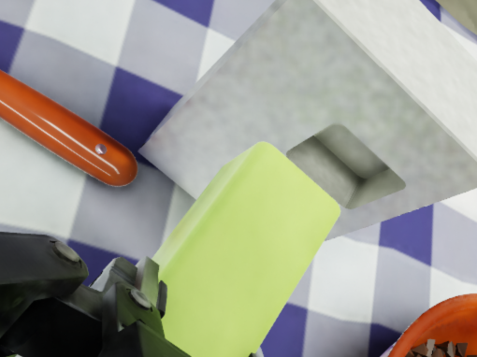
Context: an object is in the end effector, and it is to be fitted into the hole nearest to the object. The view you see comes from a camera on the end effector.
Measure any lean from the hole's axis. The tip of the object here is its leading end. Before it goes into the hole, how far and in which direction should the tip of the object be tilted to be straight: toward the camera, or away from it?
5° away from the camera

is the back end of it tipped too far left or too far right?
left

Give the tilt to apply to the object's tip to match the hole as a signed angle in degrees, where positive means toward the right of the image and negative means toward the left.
-3°

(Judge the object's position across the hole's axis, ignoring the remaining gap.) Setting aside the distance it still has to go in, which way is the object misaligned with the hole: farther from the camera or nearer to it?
Nearer

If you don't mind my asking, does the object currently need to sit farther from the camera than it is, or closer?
farther

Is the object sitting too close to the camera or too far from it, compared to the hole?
Too close

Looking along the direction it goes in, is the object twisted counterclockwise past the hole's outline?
Yes.

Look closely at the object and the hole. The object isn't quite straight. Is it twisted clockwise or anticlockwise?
anticlockwise

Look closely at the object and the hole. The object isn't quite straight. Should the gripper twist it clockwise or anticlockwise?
clockwise

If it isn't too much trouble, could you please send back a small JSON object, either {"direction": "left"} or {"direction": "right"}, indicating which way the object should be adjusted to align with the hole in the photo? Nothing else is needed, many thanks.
{"direction": "right"}

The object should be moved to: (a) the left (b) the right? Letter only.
b
